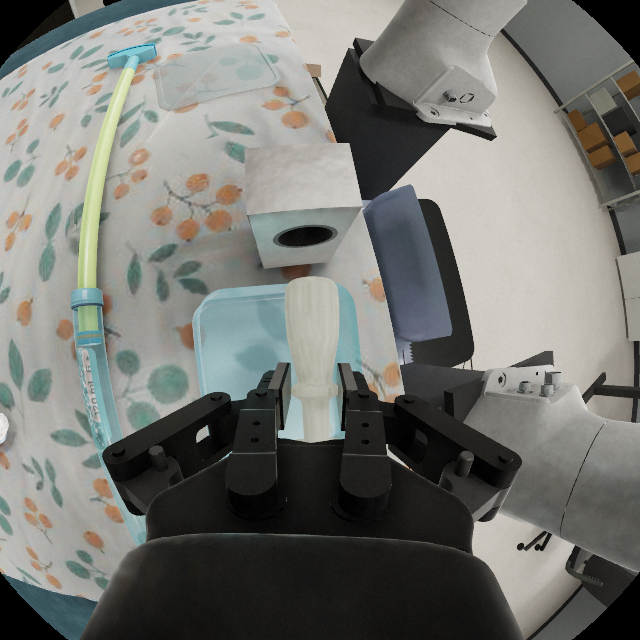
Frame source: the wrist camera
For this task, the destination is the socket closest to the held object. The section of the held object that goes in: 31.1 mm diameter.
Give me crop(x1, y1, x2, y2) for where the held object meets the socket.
crop(110, 160, 480, 530)
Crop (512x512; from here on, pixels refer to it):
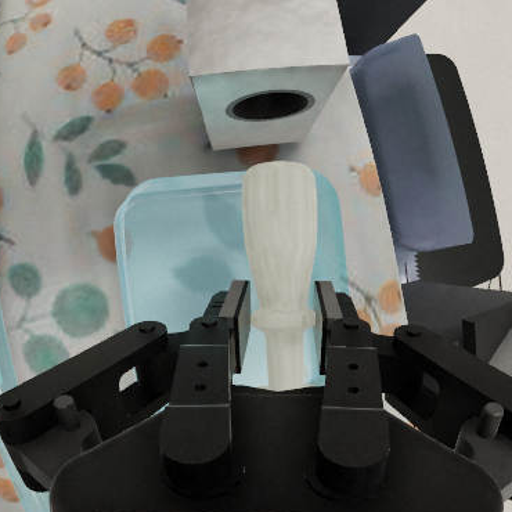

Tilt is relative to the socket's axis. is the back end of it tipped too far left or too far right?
left

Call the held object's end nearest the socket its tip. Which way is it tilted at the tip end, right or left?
right

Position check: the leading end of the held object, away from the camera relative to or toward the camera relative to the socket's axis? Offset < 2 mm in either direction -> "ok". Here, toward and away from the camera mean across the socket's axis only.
ok

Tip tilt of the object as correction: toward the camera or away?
As correction, the tip should be tilted 7.9° toward the camera.

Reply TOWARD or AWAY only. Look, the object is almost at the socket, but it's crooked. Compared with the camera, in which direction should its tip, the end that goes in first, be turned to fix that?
TOWARD
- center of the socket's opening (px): (270, 107)
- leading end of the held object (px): (278, 170)
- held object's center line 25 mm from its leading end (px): (280, 229)
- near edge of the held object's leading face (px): (277, 159)
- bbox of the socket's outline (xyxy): [232, 92, 308, 119]
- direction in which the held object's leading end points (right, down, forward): [-0.04, -0.98, 0.18]
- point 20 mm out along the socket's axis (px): (275, 151)
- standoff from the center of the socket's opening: 28.5 mm
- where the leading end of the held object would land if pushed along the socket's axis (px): (270, 107)
